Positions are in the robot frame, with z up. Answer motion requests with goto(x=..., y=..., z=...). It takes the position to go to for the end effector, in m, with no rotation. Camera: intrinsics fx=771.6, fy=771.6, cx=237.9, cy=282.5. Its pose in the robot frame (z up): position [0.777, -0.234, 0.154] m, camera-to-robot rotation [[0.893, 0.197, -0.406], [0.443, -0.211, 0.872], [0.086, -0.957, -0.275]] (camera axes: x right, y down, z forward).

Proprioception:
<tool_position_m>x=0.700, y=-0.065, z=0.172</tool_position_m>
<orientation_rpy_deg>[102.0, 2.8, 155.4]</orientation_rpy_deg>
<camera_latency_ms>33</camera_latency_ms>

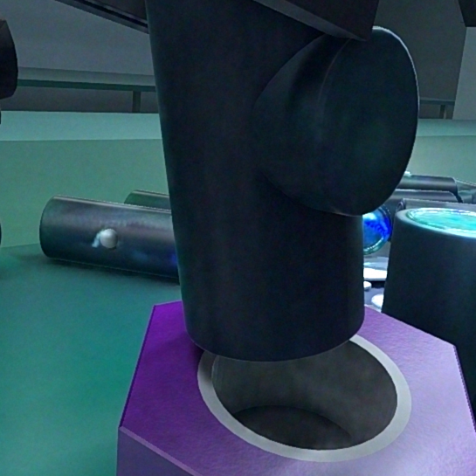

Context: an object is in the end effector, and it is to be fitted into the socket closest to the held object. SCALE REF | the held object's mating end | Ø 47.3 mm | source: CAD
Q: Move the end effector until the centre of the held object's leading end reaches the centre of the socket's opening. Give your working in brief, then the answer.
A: Now at x=0.700, y=-0.065, z=0.172
Move by x=0.011, y=-0.003, z=-0.013
x: 0.700 + 0.011 = 0.711
y: -0.065 - 0.003 = -0.068
z: 0.172 - 0.013 = 0.159
So: goto(x=0.711, y=-0.068, z=0.159)
